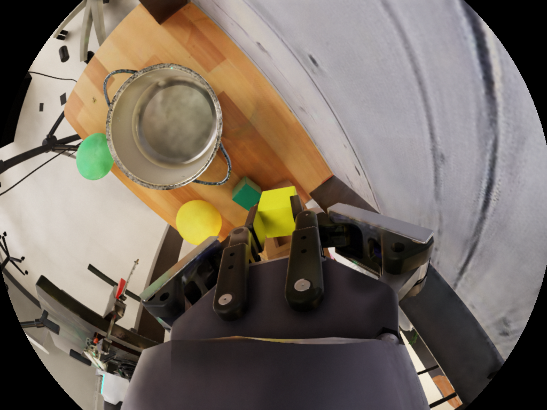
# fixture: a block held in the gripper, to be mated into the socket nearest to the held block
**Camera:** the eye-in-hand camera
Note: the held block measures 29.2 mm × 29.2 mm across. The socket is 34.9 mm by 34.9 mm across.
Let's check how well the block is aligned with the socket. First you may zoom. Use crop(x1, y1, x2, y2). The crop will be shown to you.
crop(250, 180, 380, 310)
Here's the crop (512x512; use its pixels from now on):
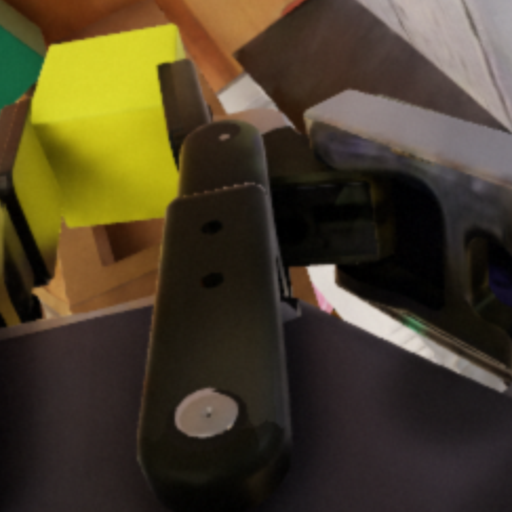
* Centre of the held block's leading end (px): (138,176)
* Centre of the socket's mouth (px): (152,194)
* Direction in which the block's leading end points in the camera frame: [0.27, 0.79, 0.55]
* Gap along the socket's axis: 0.0185 m
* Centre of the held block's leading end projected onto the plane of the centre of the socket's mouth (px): (166,230)
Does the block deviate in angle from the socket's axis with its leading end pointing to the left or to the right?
Left
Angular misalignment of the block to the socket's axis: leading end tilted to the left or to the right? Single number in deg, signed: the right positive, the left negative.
-7
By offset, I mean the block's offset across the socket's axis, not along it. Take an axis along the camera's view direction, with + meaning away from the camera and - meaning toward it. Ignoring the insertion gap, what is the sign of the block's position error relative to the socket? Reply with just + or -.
-
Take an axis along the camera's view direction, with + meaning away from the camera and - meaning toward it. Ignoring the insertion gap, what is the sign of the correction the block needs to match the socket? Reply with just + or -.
+
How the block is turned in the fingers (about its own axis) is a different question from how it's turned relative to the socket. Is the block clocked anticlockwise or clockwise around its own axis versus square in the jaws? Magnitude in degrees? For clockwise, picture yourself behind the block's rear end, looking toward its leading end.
10° clockwise
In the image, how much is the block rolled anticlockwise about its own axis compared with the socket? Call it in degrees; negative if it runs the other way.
-18
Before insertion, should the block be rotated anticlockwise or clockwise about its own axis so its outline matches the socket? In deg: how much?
18° anticlockwise
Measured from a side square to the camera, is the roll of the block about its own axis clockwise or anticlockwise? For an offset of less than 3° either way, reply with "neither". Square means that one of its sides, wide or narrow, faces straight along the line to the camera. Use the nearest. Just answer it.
Clockwise
